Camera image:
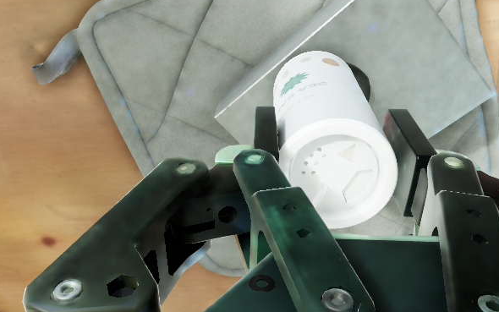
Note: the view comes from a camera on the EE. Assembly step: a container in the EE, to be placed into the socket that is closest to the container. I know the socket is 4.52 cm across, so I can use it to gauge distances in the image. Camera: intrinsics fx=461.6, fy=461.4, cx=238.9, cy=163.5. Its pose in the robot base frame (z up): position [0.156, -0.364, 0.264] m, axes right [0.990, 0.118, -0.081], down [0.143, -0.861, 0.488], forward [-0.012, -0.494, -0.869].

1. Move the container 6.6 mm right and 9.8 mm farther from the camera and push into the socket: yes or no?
Yes. It's already straight, so go ahead.

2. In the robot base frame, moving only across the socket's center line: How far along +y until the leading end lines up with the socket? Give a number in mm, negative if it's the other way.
-6.5

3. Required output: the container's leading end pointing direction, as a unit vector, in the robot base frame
[-0.01, -0.02, -1.00]

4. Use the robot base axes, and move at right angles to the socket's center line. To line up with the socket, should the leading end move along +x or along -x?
+x

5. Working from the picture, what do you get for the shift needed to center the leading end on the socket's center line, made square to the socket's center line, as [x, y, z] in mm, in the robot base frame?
[9.8, -6.5, 0.0]
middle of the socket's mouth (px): (330, 103)
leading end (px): (314, 91)
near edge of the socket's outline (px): (321, 61)
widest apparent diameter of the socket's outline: 89 px
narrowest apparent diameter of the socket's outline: 81 px
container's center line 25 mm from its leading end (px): (318, 109)
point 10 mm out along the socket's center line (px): (331, 110)
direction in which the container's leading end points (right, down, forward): [0.07, -0.47, 0.88]
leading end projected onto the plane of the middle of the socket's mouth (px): (313, 88)
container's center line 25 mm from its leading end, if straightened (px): (317, 110)
